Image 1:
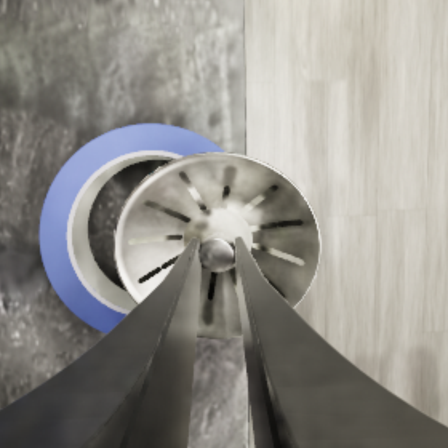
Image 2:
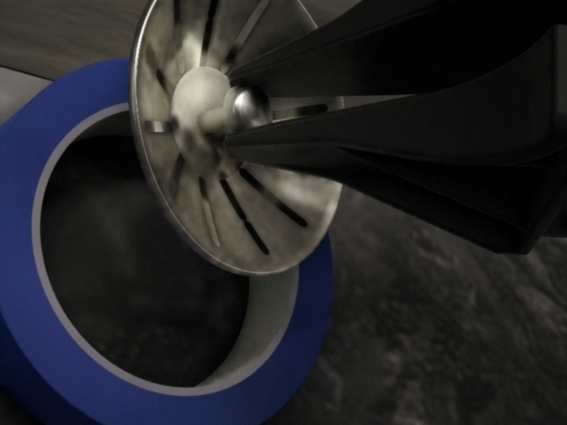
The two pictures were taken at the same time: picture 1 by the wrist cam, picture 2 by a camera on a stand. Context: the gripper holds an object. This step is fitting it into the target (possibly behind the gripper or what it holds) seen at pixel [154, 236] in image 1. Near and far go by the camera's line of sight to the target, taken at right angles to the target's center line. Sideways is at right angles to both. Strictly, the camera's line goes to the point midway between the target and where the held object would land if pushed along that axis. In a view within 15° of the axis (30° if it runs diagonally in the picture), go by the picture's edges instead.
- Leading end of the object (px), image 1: [217, 238]
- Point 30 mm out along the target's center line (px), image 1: [144, 248]
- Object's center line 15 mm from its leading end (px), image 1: [217, 254]
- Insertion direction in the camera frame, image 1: [-0.09, -0.07, 0.99]
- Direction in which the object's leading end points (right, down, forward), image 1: [0.00, -0.35, 0.94]
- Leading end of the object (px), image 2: [205, 124]
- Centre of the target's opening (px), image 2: [174, 244]
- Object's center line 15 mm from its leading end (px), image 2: [247, 115]
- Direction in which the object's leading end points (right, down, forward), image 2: [-0.77, 0.11, 0.62]
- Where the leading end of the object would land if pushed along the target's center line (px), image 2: [178, 140]
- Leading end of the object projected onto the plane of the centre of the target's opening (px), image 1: [215, 233]
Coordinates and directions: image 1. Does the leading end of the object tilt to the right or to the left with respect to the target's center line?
Right
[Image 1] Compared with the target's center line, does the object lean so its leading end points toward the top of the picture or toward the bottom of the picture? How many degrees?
Up, 16°
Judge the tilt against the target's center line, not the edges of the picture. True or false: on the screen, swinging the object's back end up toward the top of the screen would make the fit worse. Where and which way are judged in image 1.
False
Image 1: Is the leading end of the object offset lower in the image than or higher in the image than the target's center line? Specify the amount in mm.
Higher, 0.8 mm
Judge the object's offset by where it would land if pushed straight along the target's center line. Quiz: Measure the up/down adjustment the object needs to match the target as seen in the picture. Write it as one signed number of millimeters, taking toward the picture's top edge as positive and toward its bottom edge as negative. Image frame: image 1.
-0.8 mm
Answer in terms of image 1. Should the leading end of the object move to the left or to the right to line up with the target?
Left
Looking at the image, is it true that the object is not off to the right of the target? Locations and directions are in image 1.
No
